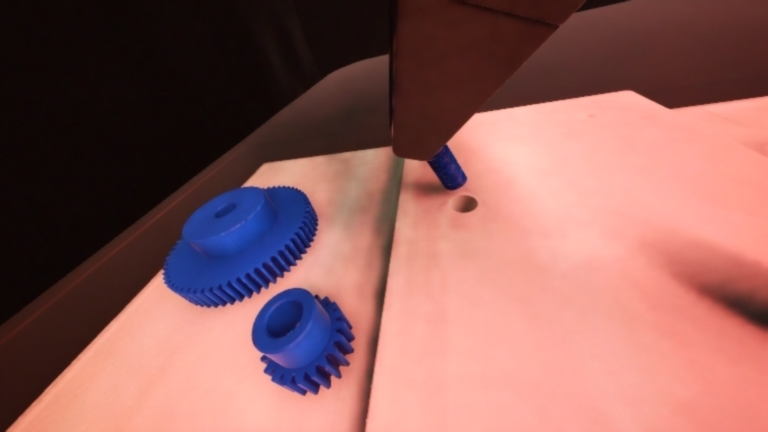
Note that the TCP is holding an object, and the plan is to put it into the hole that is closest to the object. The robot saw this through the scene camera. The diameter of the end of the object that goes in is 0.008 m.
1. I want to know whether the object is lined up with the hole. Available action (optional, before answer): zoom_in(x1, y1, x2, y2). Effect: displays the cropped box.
zoom_in(420, 130, 520, 230)
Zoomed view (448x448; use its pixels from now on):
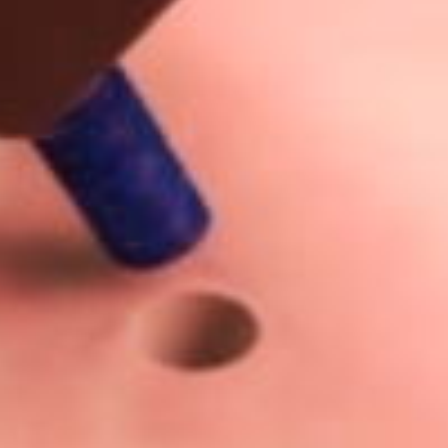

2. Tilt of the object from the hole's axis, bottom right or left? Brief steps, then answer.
Bottom at (160, 235)
10 mm back along its center line: (100, 143)
If it were straight, that would be at (159, 121)
The difference has a component of 59.3 px left
At about 14.37 px/mm, that's 59.3 / 14.37 = 4.1 mm
Its back end leans asin(4.1 / 10) = 24° that way, so its bottom points right
So: Right

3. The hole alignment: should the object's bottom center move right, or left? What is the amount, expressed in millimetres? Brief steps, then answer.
Bottom at (160, 235), hole at (193, 328)
Gap along the axis ≈ 3.6 mm
Pushed straight in, it lands at (160, 272)
Its miss has a component of 32.6 px left
Scale that way ≈ 13.55 px/mm
Offset = 32.6 / 13.55 = 2.4 mm
So: Right, 2.4 mm

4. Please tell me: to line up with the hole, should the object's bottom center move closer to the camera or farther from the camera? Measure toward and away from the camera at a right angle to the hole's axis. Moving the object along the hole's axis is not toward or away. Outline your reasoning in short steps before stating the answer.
Bottom at (160, 235), hole at (193, 328)
Gap along the axis ≈ 3.6 mm
Pushed straight in, it lands at (160, 272)
Its miss has a component of 56.8 px farther from the camera
Scale that way ≈ 8.14 px/mm
Offset = 56.8 / 8.14 = 7.0 mm
So: Closer
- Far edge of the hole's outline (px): (192, 290)
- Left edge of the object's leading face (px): (112, 253)
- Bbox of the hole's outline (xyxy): [132, 291, 255, 368]
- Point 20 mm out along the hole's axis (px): (197, 84)
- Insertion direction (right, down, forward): [0.21, 0.73, 0.66]
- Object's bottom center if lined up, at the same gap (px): (193, 290)
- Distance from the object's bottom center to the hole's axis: 7.4 mm
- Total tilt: 25°
